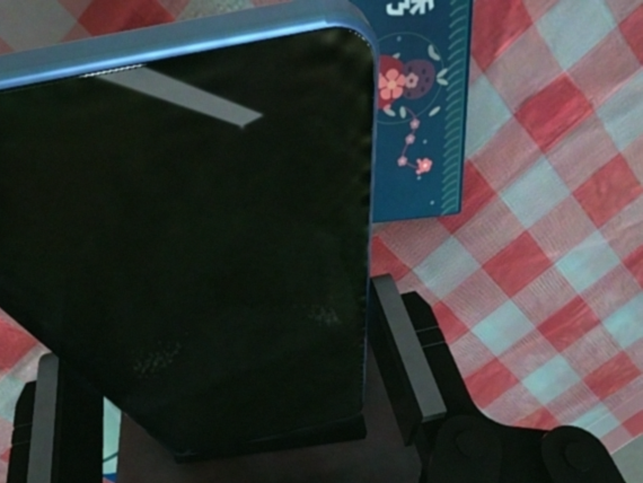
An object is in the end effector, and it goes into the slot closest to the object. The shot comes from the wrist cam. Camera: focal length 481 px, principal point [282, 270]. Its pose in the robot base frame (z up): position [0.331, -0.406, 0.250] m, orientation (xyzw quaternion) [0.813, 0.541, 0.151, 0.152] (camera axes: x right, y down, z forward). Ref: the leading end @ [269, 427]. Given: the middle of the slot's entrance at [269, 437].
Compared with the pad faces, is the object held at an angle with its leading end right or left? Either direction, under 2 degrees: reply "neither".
neither
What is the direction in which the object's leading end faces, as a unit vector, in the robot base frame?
[0.85, -0.16, -0.51]
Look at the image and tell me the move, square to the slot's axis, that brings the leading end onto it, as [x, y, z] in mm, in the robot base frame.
[0.0, -0.7, 0.3]
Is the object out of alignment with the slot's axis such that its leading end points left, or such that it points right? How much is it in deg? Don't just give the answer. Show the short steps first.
Leading end at [269, 427]
50 mm back along its center line: [246, 380]
If it were straight, that would be at [257, 374]
The difference has a component of 11.5 px left
At about 3.25 px/mm, that's 11.5 / 3.25 = 3.5 mm
Its tail end leans asin(3.5 / 50) = 4° that way, so its leading end points right
Answer: 4 degrees right
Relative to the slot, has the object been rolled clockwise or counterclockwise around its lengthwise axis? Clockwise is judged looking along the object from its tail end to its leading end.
Counterclockwise
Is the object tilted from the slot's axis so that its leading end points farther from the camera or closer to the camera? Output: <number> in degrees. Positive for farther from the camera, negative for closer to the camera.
1
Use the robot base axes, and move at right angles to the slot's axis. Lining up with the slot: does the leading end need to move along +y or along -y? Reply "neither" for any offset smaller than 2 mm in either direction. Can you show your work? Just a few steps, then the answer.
Move right ≈ -0.7 mm, along [0.21, 0.97, -0.11]
Move farther from the camera ≈ -0.3 mm, along [-0.50, 0.01, -0.87]
y: -0.7 × 0.97 + -0.3 × 0.01 = -0.7 mm
Answer: neither
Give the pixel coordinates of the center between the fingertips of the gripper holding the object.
[224, 322]
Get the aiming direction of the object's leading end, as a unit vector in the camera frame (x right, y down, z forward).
[0.12, 0.56, 0.82]
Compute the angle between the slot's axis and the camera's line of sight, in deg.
18
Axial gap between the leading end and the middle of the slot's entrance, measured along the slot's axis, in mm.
11.2 mm
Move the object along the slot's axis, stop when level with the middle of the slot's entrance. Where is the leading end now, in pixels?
[271, 436]
